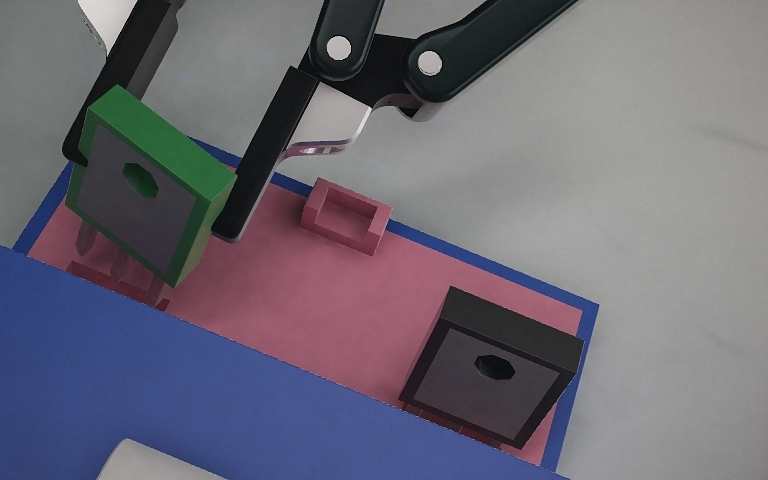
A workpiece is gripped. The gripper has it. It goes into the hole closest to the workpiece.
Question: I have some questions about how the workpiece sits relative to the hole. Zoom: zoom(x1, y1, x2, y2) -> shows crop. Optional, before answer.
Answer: zoom(0, 120, 270, 390)
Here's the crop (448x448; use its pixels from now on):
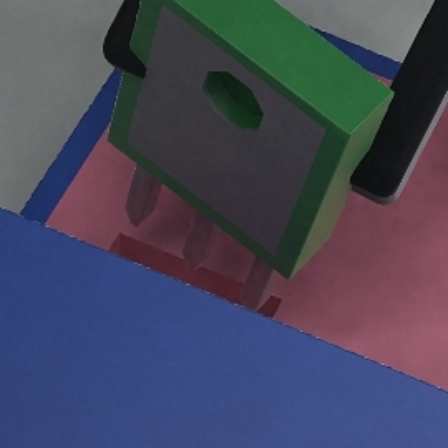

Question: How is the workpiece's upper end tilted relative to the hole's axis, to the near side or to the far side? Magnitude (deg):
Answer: far side, 1°

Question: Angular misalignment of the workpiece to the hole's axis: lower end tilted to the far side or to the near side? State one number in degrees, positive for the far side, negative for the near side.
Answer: -1

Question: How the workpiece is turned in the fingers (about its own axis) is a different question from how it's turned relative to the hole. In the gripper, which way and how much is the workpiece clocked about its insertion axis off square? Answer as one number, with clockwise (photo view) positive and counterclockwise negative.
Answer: 13°

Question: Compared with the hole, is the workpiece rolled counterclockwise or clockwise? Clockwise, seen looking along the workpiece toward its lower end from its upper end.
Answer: clockwise

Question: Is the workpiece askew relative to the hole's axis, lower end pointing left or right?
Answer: left

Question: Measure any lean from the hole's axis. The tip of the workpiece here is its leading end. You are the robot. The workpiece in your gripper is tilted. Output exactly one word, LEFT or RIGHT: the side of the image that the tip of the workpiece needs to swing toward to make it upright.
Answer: RIGHT

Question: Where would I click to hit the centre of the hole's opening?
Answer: (194, 277)

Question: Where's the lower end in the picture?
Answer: (192, 266)

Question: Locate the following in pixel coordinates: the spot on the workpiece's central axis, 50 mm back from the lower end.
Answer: (264, 55)

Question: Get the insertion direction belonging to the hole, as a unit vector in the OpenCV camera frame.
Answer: [-0.21, 0.52, 0.83]

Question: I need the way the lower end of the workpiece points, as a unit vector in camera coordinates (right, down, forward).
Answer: [-0.36, 0.52, 0.77]

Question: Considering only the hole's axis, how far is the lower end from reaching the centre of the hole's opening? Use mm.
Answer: 2.8 mm

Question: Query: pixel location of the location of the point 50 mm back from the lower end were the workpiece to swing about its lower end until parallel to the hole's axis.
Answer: (195, 55)

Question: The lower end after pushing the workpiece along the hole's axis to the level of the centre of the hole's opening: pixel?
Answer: (192, 276)

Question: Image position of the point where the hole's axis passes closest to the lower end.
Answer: (194, 267)
